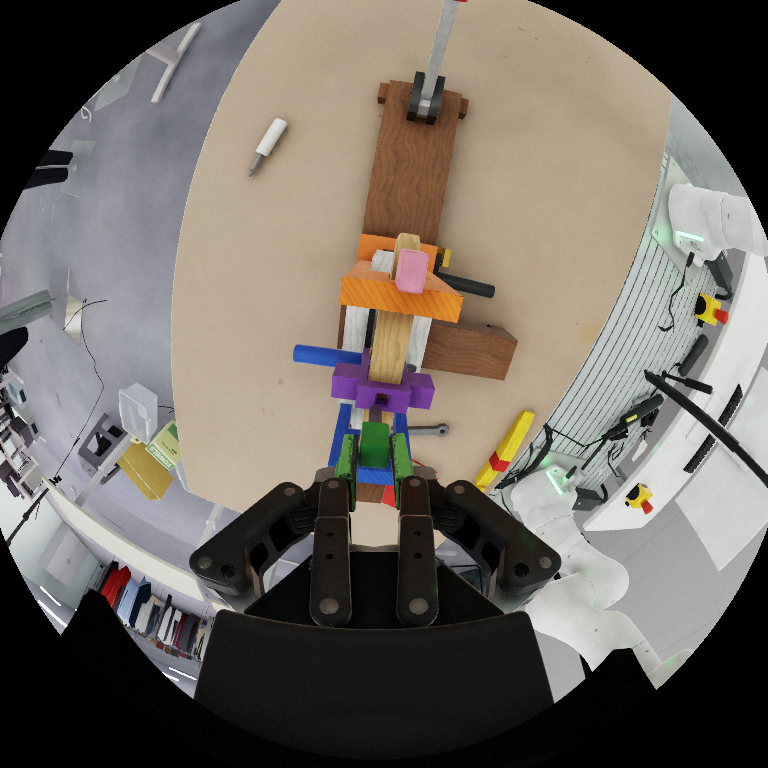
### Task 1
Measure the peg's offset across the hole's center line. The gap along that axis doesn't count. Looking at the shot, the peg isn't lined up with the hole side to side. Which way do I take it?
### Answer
Right
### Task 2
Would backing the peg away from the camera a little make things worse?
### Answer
Yes
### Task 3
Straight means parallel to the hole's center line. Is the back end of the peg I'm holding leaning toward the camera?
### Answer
Yes.
